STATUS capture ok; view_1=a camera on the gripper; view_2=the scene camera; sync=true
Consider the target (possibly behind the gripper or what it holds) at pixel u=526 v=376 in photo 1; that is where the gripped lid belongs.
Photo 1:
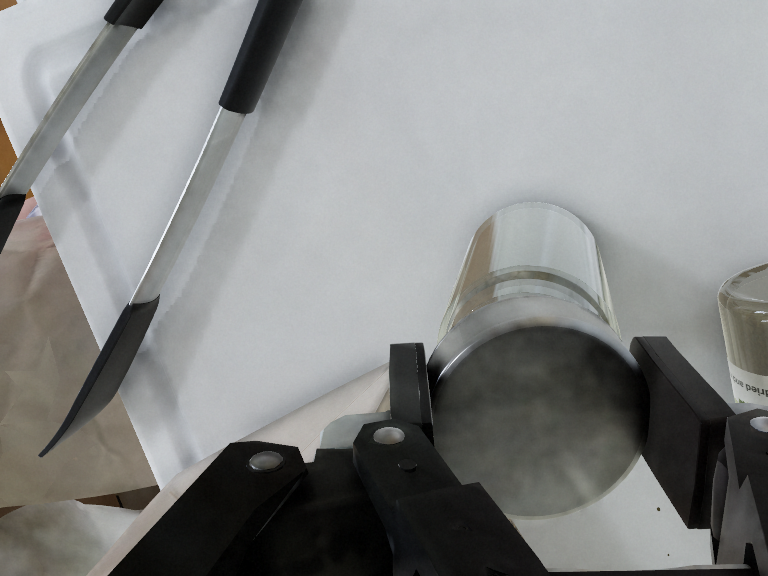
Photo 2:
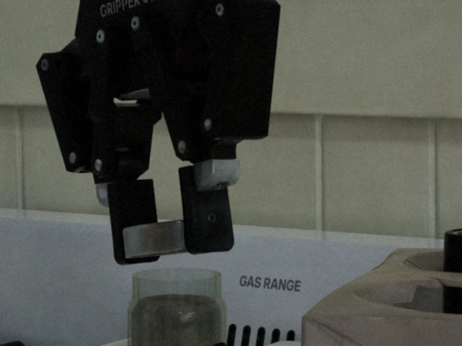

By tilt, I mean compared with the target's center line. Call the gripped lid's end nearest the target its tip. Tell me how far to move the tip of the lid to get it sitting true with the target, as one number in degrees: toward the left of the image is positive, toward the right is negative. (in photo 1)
-11°

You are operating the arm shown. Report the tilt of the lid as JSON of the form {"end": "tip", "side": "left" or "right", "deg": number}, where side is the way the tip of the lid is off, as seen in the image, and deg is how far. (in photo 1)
{"end": "tip", "side": "left", "deg": 11}

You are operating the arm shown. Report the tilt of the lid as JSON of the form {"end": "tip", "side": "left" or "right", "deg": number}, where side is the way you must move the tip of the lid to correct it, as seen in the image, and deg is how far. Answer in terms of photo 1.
{"end": "tip", "side": "right", "deg": 11}
